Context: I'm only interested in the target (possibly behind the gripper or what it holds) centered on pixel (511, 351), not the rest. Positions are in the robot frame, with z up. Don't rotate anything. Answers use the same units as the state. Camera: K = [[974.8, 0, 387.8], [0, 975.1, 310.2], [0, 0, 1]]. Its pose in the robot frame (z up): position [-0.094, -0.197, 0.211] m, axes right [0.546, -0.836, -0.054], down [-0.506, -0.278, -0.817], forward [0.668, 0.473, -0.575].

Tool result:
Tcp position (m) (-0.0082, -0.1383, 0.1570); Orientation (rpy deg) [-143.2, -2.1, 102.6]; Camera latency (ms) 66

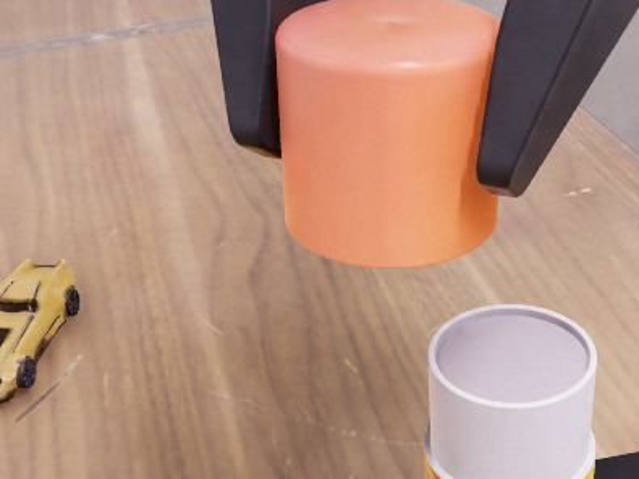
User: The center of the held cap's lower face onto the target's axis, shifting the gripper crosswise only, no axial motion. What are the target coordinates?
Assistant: (0.0033, -0.1504, 0.1570)
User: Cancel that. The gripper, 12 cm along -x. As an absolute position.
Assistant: (-0.1282, -0.1383, 0.1570)
